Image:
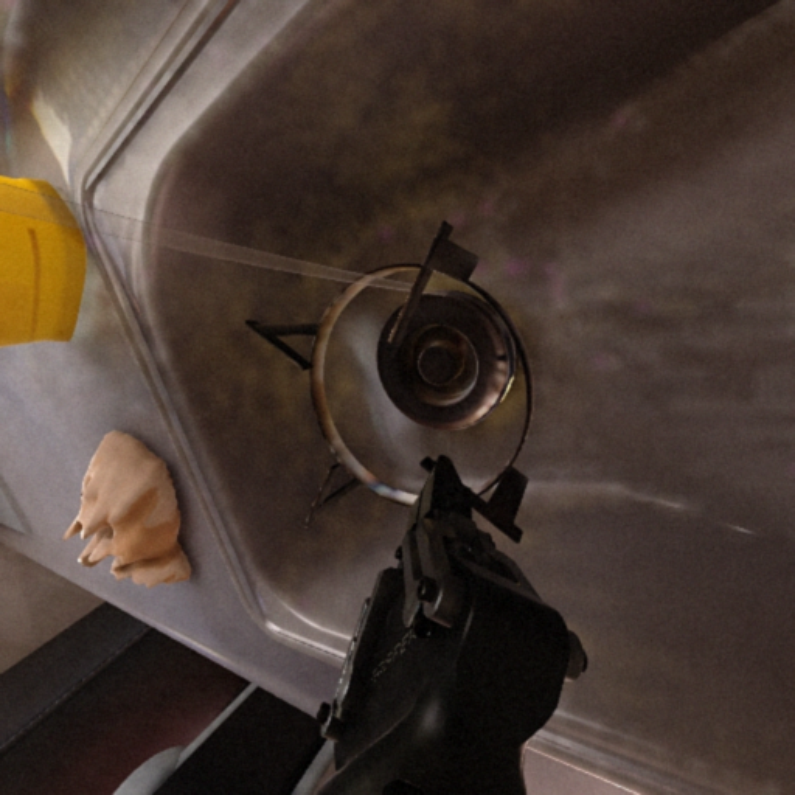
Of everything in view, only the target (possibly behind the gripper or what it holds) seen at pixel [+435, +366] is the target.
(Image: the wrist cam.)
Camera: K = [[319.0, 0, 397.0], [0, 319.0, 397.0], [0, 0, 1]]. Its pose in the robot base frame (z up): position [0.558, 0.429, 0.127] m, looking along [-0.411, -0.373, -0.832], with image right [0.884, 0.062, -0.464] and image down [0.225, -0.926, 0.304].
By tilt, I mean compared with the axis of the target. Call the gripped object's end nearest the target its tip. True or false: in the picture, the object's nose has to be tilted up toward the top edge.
True
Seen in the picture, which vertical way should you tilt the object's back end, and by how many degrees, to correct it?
Down, 5°
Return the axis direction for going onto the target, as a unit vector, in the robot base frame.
[0.00, 0.00, -1.00]
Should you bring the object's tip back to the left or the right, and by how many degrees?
The left, 2°
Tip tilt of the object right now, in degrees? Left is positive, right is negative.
-2°
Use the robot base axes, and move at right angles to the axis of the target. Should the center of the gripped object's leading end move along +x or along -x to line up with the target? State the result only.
-x
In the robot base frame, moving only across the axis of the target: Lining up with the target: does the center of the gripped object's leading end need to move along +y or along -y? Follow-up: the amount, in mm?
0 mm
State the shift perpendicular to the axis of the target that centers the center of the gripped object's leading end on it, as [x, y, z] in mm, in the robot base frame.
[-8.8, 0.5, 0.0]
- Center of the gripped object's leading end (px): (408, 391)
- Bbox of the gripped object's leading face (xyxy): [321, 266, 533, 500]
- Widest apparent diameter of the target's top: 111 px
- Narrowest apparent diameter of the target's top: 101 px
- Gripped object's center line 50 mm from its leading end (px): (373, 405)
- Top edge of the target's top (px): (437, 309)
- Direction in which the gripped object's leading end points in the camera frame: [0.50, -0.21, 0.84]
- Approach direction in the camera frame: [0.46, -0.30, 0.83]
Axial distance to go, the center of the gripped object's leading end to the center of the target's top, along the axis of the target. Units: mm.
Can't tell exactly from this far: roughly 65 to 99 mm. A closer look would settle it.
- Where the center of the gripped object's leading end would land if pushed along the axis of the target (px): (443, 368)
